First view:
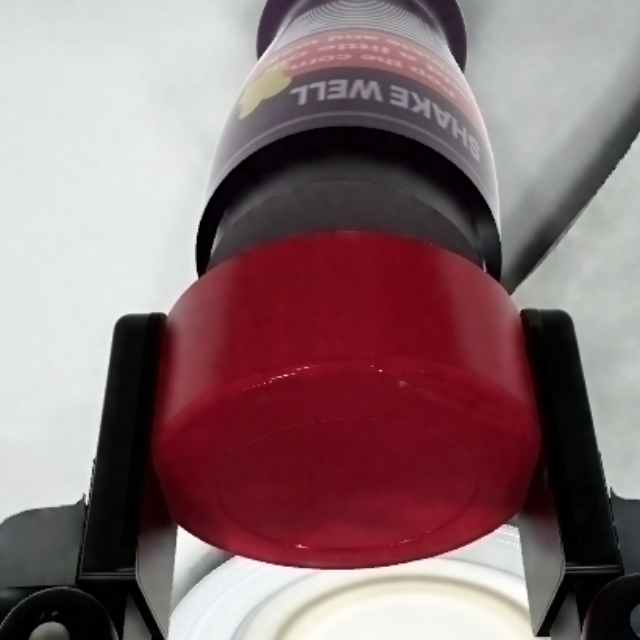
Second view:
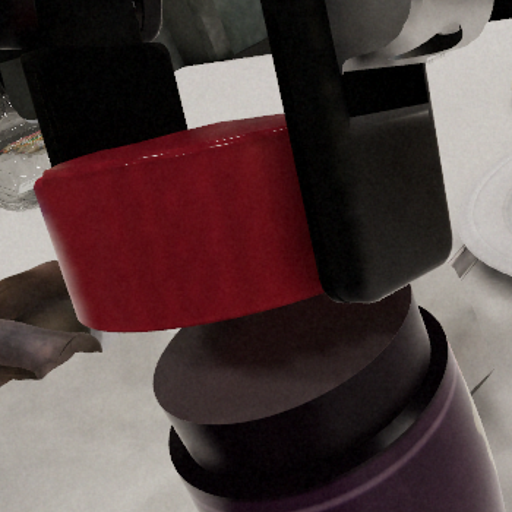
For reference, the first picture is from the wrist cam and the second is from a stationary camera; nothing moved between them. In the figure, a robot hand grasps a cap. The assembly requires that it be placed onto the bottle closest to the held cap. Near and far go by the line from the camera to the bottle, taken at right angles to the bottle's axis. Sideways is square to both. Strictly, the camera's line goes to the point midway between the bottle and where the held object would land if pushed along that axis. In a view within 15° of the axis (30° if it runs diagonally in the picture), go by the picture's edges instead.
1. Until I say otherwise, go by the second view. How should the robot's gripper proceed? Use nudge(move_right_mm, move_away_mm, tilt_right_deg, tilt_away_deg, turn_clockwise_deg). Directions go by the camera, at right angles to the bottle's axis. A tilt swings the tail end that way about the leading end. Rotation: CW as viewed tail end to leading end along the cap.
nudge(-0.2, -0.2, -10, -12, 0)

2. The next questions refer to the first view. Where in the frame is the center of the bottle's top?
(345, 310)

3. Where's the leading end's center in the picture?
(342, 357)

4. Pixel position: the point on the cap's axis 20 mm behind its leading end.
(347, 484)

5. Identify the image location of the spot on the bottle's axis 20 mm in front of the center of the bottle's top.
(340, 398)

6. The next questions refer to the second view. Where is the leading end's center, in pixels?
(257, 267)

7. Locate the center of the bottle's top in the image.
(283, 326)

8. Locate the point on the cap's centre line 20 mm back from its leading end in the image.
(222, 135)

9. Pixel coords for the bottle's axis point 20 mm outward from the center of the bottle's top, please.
(231, 216)

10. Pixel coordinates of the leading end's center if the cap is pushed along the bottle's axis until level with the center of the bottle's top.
(284, 325)

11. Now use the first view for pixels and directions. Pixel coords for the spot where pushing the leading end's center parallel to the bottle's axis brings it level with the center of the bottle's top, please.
(345, 312)
